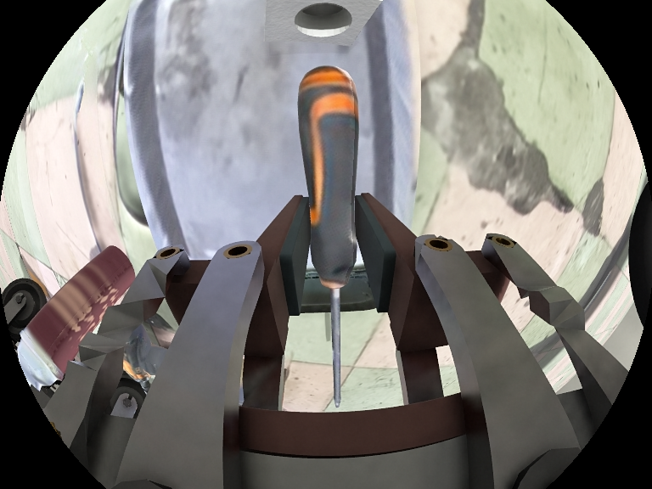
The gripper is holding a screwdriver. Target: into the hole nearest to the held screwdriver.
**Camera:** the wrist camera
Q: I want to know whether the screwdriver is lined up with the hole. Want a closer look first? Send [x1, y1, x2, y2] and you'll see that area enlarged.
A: [110, 0, 420, 310]
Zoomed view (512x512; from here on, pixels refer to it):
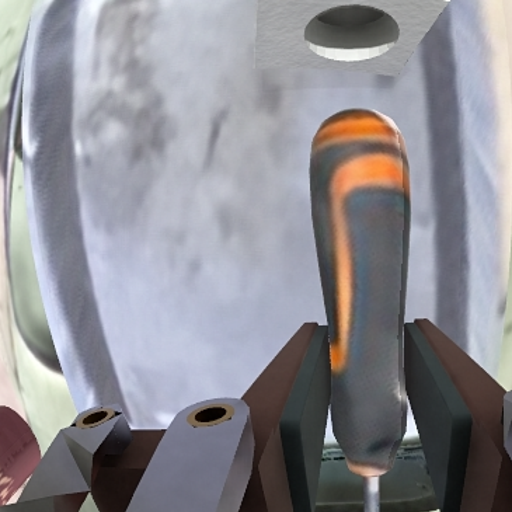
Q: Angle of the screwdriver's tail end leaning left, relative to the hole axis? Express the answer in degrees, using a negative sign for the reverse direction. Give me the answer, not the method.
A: 1
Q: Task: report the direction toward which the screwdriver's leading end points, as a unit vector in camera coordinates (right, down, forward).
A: [-0.04, -0.95, -0.32]
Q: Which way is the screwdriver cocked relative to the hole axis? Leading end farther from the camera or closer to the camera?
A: Closer
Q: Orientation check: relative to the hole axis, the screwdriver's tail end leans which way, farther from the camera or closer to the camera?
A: Farther
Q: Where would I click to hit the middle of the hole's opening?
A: [351, 34]
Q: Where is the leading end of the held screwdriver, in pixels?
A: [356, 114]
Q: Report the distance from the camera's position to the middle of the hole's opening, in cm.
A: 13.9 cm
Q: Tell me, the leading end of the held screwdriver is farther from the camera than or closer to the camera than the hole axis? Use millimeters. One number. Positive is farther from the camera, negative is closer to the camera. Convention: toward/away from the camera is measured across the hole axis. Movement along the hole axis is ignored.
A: 1
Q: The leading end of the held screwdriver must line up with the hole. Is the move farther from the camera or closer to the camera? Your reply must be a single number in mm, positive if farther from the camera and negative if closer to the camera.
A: -1
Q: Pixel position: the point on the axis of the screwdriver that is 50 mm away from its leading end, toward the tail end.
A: [364, 277]
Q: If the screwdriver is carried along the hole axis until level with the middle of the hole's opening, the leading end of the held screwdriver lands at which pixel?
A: [351, 36]
